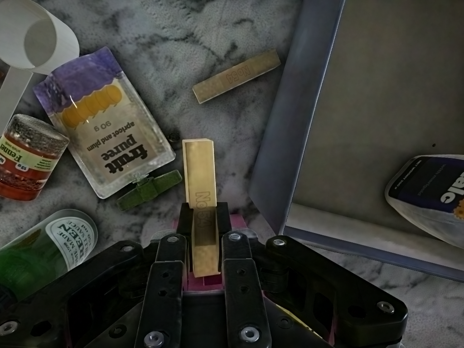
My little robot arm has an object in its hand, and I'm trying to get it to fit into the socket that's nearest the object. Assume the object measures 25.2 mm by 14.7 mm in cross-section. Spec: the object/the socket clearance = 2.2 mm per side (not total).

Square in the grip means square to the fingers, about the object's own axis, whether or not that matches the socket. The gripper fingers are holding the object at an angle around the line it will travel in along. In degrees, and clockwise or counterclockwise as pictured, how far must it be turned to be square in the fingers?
8 degrees, clockwise
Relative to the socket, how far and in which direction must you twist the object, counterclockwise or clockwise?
Twist it 6° clockwise.
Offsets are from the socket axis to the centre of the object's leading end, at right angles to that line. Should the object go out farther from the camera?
Yes
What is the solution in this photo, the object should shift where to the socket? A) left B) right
B
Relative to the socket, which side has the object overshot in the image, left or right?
Left
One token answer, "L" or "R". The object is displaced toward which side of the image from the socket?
L
